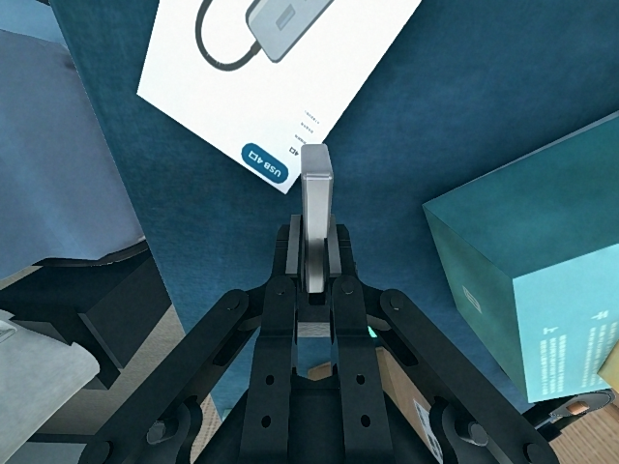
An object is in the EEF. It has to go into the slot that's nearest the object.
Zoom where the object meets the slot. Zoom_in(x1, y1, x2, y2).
zoom_in(200, 140, 380, 320)
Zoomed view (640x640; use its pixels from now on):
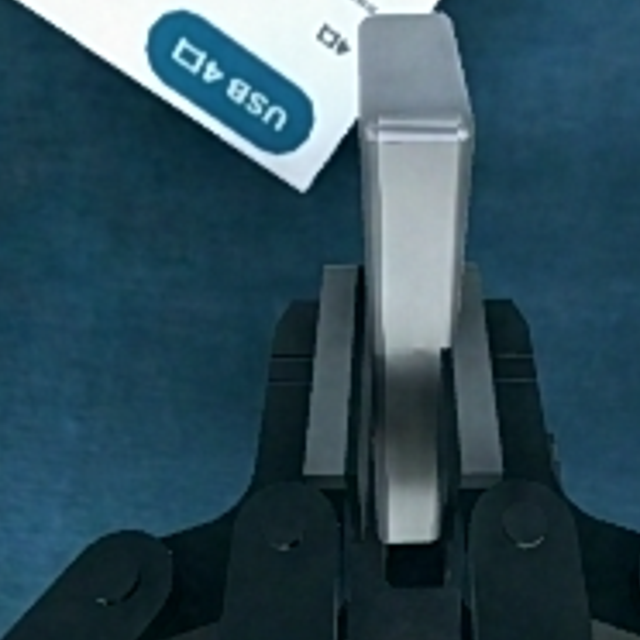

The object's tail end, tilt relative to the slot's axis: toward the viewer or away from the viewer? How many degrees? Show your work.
Leading end at [405, 484]
50 mm back along its center line: [407, 321]
If it were straight, that would be at [403, 325]
The difference has a component of 4.3 px away from the viewer
At about 4.62 px/mm, that's 4.3 / 4.62 = 0.9 mm
Its tail end leans asin(0.9 / 50) = 1° that way, so its leading end points toward the viewer
So: away, 1°

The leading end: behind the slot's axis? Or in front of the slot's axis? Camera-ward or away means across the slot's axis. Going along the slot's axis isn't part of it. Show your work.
Leading end at [405, 484], slot at [414, 519]
Gap along the axis ≈ 3.3 mm
Pushed straight in, it lands at [405, 492]
Its miss has a component of 26.9 px away from the viewer
Scale that way ≈ 4.3 px/mm
Offset = 26.9 / 4.3 = 6.3 mm
So: behind

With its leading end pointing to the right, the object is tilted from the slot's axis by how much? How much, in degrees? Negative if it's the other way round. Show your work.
Leading end at [405, 484]
50 mm back along its center line: [407, 321]
If it were straight, that would be at [403, 325]
The difference has a component of 4.5 px to the right
At about 6.26 px/mm, that's 4.5 / 6.26 = 0.7 mm
Its tail end leans asin(0.7 / 50) = 1° that way, so its leading end points to the left
So: -1
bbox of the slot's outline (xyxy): [383, 459, 449, 587]
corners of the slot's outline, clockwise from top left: [384, 460], [442, 459], [449, 586], [383, 587]
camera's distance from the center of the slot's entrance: 15.5 cm
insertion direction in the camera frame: [0.03, 0.67, 0.74]
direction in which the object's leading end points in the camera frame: [0.01, 0.68, 0.73]
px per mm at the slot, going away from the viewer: 4.4
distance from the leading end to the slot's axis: 6.5 mm
